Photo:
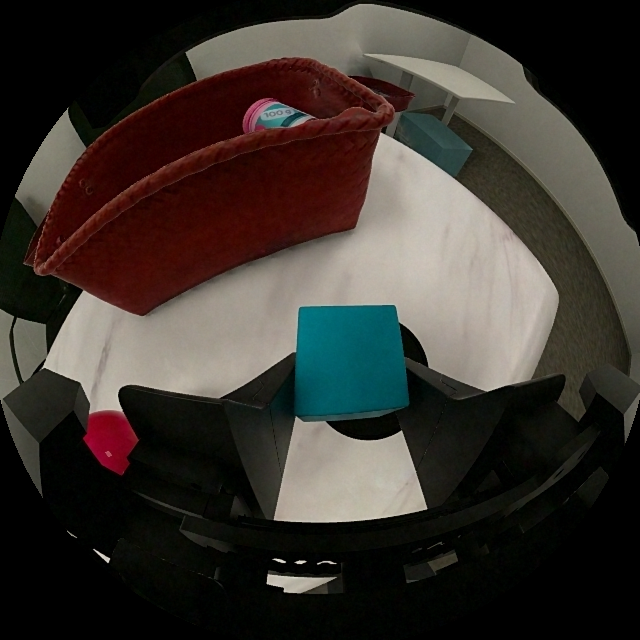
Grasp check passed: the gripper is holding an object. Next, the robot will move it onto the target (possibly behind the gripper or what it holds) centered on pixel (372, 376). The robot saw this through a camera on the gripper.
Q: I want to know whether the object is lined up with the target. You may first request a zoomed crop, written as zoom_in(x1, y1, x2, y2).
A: zoom_in(160, 210, 500, 550)
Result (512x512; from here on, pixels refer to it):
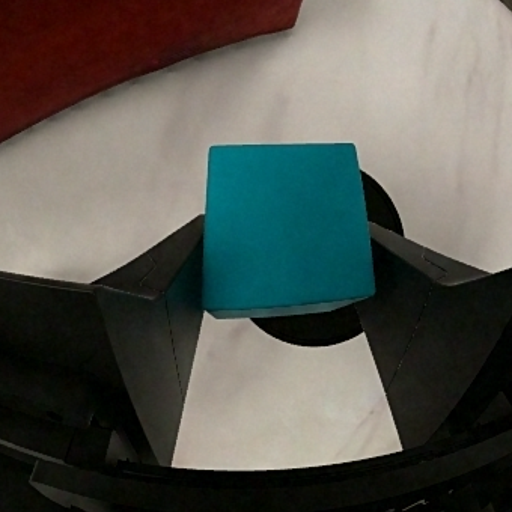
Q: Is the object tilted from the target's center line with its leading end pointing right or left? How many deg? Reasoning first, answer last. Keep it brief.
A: Leading end at (273, 256)
30 mm back along its center line: (287, 229)
If it were straight, that would be at (286, 260)
The difference has a component of 1.6 px right
At about 3.76 px/mm, that's 1.6 / 3.76 = 0.4 mm
Its back end leans asin(0.4 / 30) = 1° that way, so its leading end points left
=> left, 1°
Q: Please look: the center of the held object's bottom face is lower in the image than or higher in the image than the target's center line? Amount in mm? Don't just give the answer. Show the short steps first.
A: Leading end at (273, 256), target at (320, 251)
Gap along the axis ≈ 32.9 mm
Pushed straight on, it lands at (265, 254)
Its miss has a component of 1.3 px down in the image
Scale that way ≈ 2.22 px/mm
Offset = 1.3 / 2.22 = 0.6 mm
=> lower, 0.6 mm
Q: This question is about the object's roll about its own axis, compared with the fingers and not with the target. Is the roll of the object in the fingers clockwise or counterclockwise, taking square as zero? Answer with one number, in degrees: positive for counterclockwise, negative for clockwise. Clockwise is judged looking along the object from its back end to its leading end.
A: 0
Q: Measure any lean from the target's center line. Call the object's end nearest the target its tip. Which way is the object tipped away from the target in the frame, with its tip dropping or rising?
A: dropping
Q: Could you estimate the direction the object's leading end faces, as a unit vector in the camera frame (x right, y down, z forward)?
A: [-0.03, 0.48, 0.87]
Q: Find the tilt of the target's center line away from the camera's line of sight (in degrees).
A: 14°
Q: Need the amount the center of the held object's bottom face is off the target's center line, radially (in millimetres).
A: 25.0 mm
